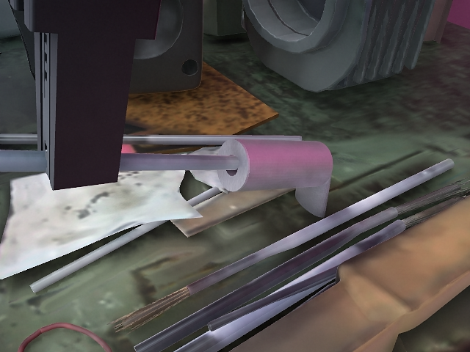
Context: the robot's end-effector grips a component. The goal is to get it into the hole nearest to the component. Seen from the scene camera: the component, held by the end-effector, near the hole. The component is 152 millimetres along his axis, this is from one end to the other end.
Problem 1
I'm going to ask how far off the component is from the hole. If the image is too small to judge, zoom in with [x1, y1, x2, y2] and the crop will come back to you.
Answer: [160, 110, 260, 210]
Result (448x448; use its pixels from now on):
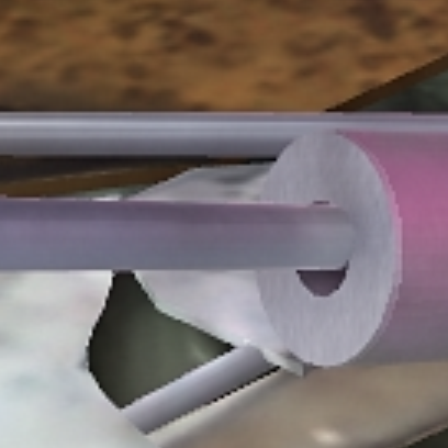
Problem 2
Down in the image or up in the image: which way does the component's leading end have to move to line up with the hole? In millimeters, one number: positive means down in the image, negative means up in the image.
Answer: 1
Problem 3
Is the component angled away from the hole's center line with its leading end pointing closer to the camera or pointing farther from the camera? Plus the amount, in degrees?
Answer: Farther, 1 degree
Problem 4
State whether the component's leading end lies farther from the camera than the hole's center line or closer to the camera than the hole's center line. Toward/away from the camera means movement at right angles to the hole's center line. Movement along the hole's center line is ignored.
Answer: Closer
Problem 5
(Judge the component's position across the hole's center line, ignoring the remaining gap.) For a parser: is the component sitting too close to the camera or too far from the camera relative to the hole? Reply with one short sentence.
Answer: It is too close to the camera.
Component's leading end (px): (334, 237)
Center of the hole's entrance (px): (320, 248)
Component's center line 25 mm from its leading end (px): (35, 237)
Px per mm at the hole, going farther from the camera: 8.0
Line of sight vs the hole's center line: 53 degrees
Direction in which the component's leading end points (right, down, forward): [0.79, -0.02, 0.61]
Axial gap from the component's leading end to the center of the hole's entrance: 1 mm
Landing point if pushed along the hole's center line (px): (343, 237)
